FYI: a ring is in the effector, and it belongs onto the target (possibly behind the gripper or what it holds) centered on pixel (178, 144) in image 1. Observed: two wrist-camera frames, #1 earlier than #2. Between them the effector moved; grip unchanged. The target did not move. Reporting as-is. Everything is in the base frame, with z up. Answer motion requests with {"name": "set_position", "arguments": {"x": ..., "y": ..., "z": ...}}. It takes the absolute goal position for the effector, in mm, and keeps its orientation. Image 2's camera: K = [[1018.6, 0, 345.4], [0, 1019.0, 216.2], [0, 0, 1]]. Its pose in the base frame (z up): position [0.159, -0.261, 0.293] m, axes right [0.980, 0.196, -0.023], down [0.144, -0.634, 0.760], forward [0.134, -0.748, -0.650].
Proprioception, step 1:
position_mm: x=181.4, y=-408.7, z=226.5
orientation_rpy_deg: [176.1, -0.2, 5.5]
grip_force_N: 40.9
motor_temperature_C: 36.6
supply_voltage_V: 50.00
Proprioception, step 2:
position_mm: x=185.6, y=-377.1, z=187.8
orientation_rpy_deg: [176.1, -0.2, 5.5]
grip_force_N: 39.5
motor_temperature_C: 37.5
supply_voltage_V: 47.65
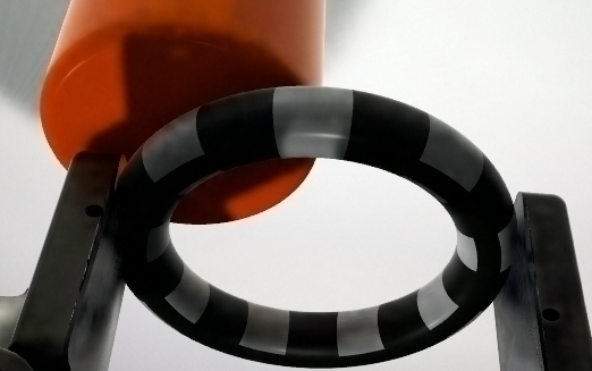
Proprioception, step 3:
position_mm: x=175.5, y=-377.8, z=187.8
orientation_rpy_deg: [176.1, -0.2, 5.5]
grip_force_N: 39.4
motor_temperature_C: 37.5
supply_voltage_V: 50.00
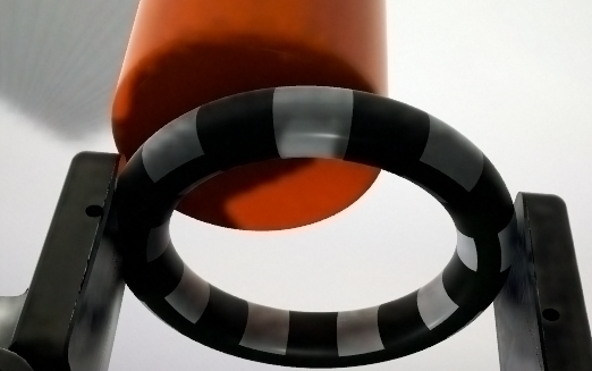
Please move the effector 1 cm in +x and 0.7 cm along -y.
{"name": "set_position", "arguments": {"x": 185.5, "y": -384.8, "z": 187.8}}
